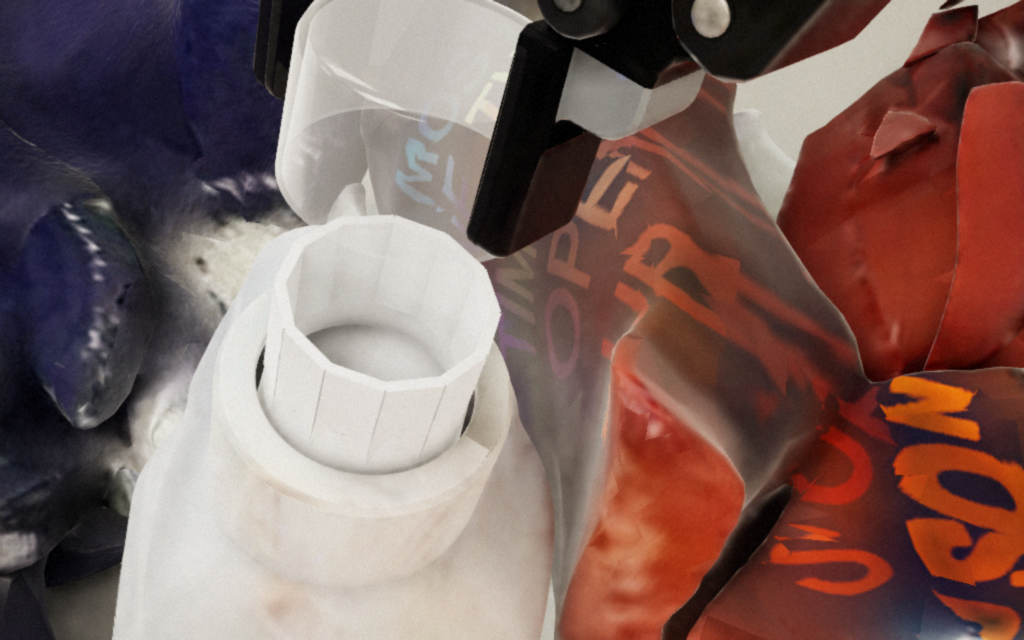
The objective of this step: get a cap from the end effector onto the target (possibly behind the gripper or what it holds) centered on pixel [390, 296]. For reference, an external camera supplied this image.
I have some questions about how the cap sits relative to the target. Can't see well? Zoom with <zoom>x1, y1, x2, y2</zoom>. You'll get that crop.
<zoom>120, 40, 630, 550</zoom>
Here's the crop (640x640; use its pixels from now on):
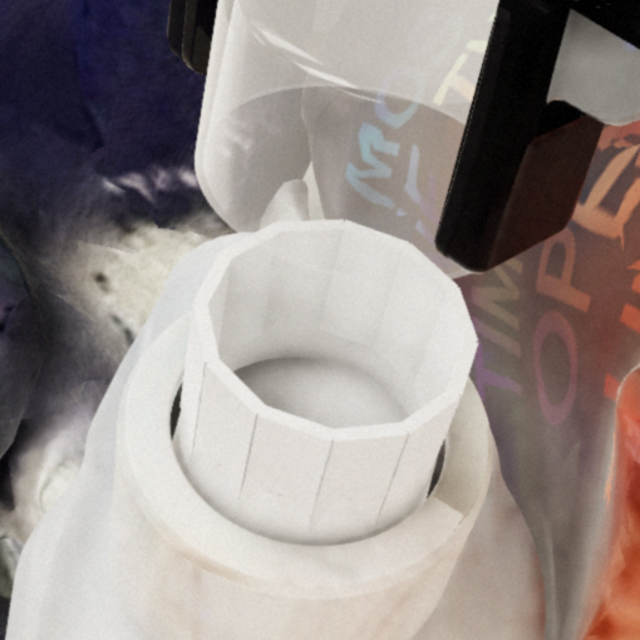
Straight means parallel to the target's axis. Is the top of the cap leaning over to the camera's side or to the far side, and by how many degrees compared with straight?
To the far side, 8 degrees.
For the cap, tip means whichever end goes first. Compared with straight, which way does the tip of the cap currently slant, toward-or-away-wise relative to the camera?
Toward the camera
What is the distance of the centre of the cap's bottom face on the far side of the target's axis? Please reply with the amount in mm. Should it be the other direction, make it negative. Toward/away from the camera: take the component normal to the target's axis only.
12.5
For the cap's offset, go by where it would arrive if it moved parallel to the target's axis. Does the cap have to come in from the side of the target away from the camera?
Yes
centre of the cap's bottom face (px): (366, 176)
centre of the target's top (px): (339, 321)
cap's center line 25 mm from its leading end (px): (399, 11)
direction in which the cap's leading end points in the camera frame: [-0.23, 0.72, 0.65]
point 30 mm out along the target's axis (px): (379, 168)
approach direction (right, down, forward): [-0.26, 0.61, 0.75]
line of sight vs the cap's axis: 55 degrees
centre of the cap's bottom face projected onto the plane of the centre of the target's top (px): (345, 256)
